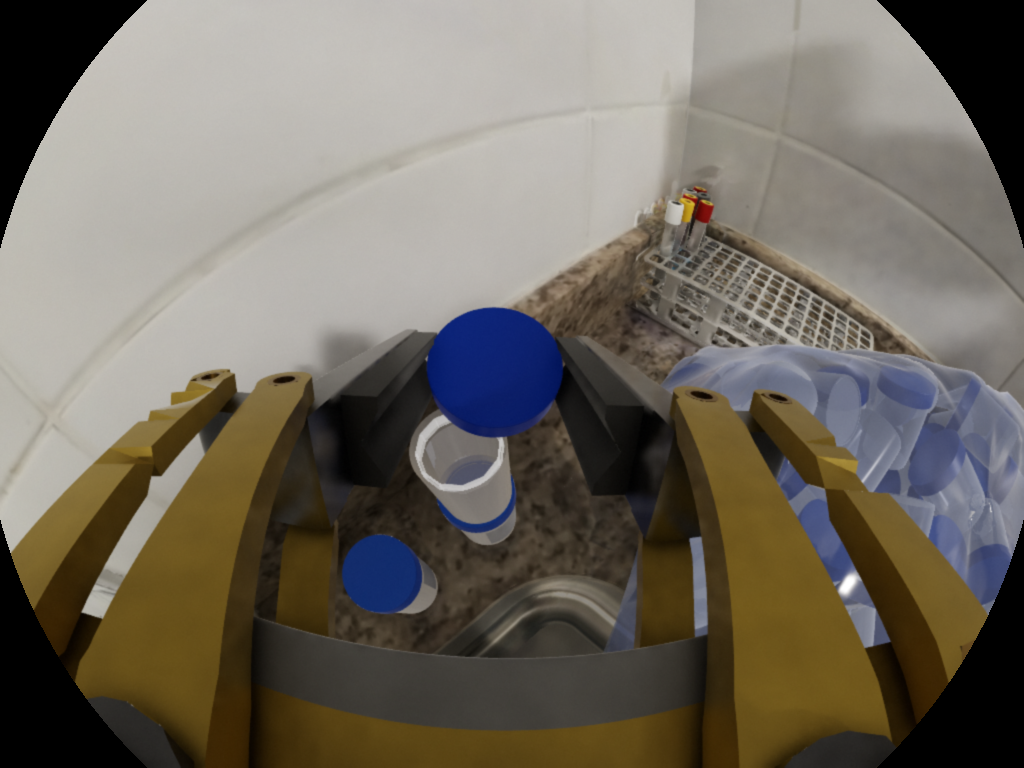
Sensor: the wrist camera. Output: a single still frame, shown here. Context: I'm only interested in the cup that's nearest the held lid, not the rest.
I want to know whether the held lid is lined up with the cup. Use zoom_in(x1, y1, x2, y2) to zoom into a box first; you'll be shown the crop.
zoom_in(400, 310, 670, 580)
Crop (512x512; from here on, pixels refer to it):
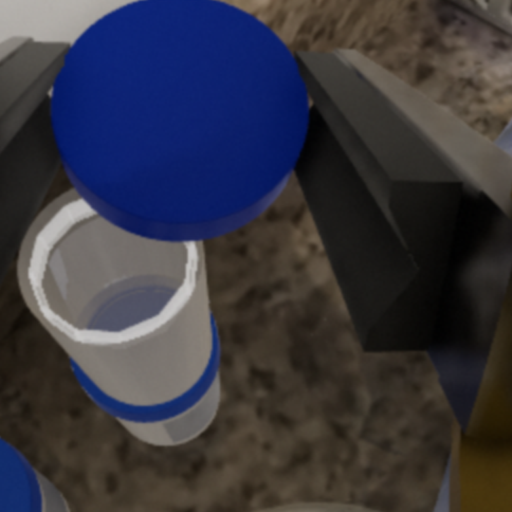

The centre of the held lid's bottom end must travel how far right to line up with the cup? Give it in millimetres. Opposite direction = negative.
-21.3

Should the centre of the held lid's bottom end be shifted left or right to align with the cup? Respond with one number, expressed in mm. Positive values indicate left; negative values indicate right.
21.3

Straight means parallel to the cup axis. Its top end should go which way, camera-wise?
Away from the camera.

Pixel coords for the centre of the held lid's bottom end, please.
(178, 124)

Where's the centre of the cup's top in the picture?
(110, 259)

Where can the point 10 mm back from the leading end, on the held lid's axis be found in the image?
(180, 98)

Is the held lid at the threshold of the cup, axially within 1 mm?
No

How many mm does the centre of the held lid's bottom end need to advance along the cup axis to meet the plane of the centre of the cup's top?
39.5 mm

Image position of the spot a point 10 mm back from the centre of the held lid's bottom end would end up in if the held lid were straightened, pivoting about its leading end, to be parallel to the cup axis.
(172, 88)

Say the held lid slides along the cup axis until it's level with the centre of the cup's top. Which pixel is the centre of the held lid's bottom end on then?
(198, 232)
